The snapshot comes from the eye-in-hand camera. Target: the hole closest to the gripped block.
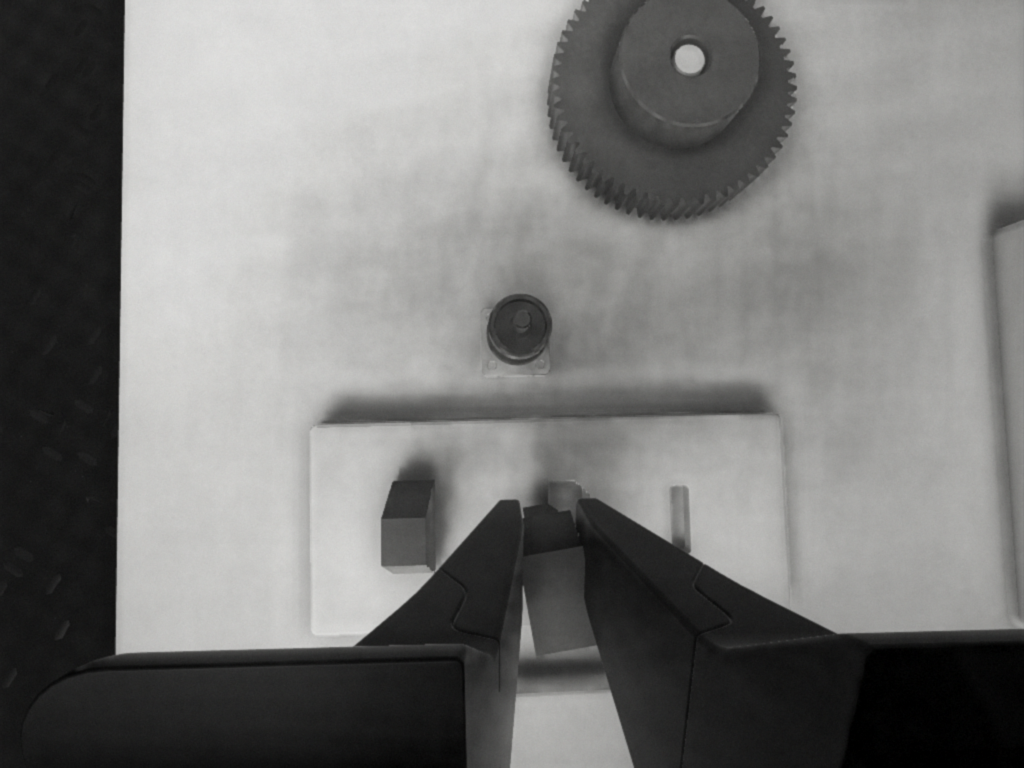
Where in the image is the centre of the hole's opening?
(568, 518)
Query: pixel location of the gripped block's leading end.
(544, 537)
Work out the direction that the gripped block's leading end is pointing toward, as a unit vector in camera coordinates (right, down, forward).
[-0.04, -0.19, 0.98]
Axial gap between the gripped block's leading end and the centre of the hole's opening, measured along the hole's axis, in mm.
Unclear when looking along the axis: probably 0 to 14 mm. A look from the side would settle it.
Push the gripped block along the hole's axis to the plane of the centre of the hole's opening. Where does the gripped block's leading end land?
(543, 534)
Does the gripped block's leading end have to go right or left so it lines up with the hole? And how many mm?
6.0 mm right
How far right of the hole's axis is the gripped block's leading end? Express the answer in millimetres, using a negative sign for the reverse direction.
-6.0
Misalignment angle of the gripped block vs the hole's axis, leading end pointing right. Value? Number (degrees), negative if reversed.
0
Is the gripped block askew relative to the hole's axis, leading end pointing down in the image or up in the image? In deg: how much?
14° up
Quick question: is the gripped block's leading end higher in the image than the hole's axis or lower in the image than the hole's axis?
lower
